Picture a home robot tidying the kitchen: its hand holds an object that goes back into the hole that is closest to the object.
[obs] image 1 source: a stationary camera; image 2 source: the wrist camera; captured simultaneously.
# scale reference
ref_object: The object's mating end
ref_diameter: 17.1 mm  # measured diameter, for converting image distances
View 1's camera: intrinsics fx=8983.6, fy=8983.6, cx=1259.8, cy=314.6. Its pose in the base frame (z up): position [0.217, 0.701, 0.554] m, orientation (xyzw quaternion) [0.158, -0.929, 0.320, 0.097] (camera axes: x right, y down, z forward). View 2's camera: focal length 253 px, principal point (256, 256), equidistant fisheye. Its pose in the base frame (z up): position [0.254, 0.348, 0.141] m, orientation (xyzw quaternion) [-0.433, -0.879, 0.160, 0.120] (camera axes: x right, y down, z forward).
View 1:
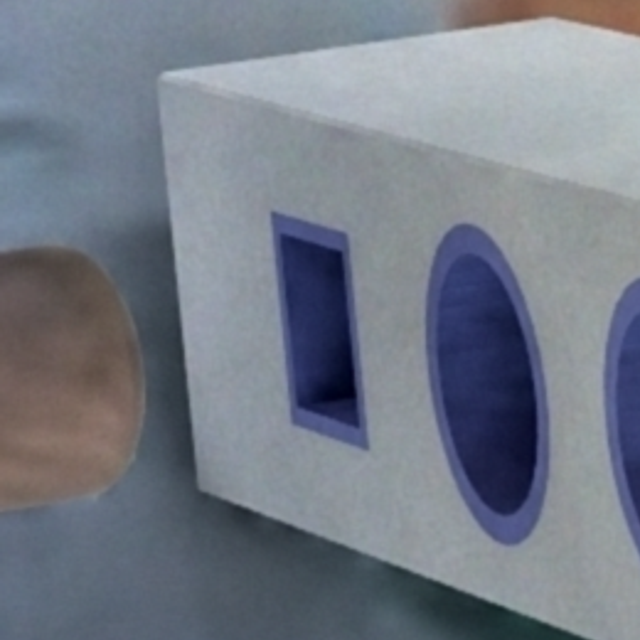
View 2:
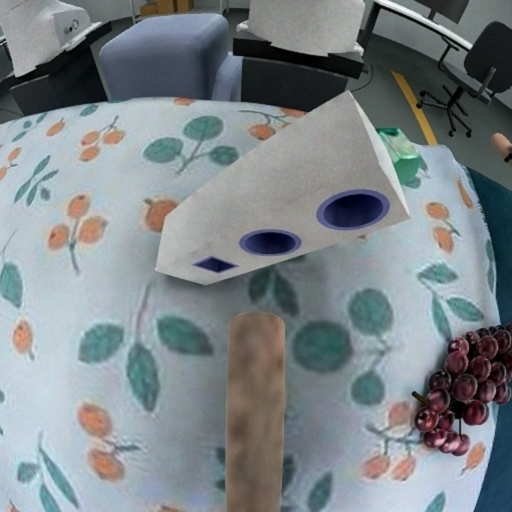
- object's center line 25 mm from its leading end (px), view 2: (255, 392)
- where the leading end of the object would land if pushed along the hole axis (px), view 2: (258, 240)
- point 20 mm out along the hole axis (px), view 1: (210, 429)
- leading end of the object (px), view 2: (257, 312)
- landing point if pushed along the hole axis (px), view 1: (474, 307)
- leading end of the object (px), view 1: (129, 361)
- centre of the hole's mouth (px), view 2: (270, 244)
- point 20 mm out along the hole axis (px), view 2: (270, 299)
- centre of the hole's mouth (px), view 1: (486, 384)

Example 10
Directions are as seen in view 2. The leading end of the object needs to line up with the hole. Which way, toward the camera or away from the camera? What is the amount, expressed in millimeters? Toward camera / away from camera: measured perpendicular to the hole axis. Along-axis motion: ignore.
3.3 mm away
